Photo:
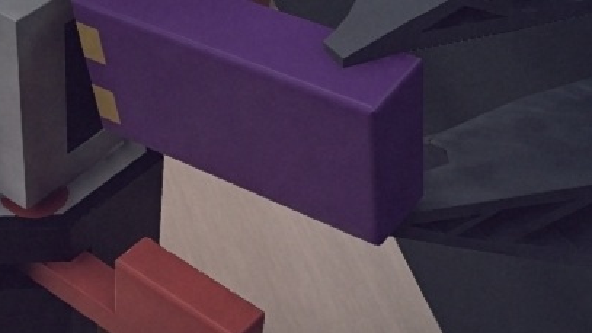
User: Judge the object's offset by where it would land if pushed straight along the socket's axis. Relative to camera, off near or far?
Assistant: Near

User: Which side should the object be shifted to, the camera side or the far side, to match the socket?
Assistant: The far side, 8.6 mm.

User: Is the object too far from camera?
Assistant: No

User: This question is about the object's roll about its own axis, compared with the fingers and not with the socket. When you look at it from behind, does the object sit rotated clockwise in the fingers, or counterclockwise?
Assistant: counterclockwise

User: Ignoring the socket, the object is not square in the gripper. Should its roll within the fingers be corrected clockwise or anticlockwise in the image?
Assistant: Clockwise

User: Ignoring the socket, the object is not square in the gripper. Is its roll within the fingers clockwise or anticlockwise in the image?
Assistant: Anticlockwise

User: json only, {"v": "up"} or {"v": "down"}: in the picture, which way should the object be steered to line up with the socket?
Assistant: {"v": "down"}

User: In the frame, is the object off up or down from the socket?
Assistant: up

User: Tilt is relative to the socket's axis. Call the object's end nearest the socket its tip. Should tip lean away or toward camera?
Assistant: toward

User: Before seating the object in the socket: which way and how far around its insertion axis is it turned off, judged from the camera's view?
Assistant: counterclockwise 8°

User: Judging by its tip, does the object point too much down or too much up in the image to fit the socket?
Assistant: down

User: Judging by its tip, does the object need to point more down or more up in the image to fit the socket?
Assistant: up
